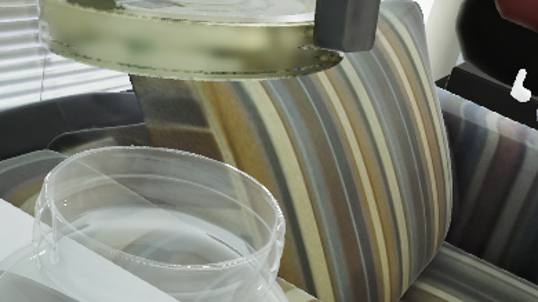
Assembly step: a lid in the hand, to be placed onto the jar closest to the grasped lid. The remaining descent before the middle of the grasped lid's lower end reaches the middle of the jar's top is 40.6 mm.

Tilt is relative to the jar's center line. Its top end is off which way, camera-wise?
Away from the camera.

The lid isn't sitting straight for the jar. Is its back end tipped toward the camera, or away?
Away

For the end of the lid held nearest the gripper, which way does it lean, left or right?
left

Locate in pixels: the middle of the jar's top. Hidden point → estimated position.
[171, 199]

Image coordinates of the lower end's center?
[198, 43]

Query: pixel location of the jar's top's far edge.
[181, 148]

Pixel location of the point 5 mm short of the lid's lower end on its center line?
[199, 20]

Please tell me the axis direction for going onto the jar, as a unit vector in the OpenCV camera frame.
[-0.28, 0.85, 0.44]

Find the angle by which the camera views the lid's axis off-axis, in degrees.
78.1

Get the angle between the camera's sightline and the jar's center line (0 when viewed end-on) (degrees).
60.4

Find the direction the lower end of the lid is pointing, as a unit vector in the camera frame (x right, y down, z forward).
[-0.10, 0.91, 0.40]

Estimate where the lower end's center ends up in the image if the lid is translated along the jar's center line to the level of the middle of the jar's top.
[168, 197]

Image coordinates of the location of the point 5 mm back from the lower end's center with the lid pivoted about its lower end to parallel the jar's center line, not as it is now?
[203, 21]
